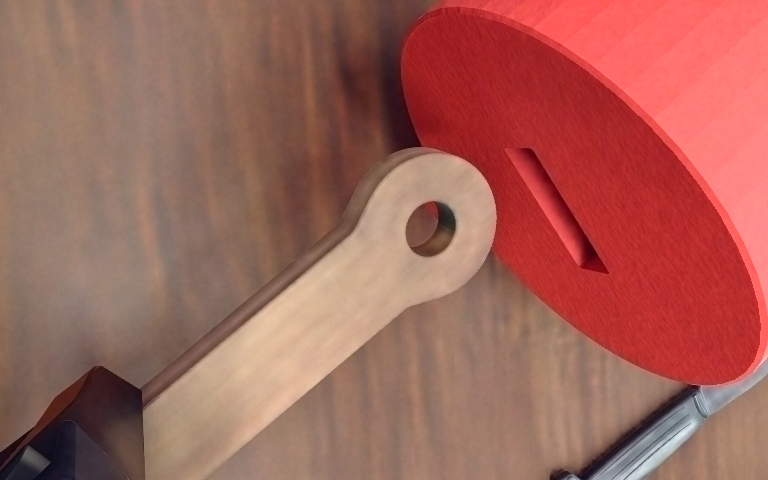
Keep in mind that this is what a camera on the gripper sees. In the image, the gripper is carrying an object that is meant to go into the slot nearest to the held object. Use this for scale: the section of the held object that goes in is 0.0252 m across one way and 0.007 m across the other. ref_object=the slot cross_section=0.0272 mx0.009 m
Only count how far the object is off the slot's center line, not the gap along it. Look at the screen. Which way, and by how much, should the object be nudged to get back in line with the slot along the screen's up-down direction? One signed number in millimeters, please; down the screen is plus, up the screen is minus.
+13.3 mm

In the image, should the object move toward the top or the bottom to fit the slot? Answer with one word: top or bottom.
bottom

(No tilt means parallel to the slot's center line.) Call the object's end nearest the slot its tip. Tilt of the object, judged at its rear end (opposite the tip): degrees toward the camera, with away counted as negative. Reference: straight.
-4°
